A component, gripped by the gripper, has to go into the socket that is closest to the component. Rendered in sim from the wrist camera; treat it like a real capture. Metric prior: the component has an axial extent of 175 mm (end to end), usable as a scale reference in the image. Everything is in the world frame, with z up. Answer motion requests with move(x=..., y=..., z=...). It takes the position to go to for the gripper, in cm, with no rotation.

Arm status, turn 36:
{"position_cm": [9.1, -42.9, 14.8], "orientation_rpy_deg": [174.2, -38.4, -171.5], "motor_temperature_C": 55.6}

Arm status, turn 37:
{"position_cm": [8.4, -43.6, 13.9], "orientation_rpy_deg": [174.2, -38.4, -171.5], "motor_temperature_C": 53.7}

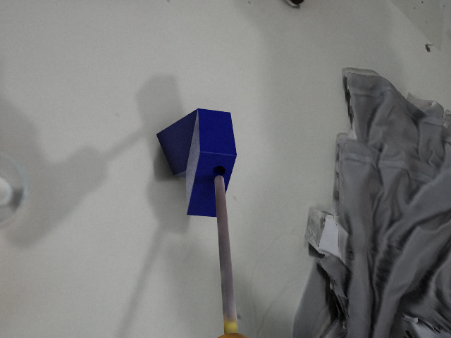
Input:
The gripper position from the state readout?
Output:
[8.4, -43.6, 13.9]

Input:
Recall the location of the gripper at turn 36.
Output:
[9.1, -42.9, 14.8]
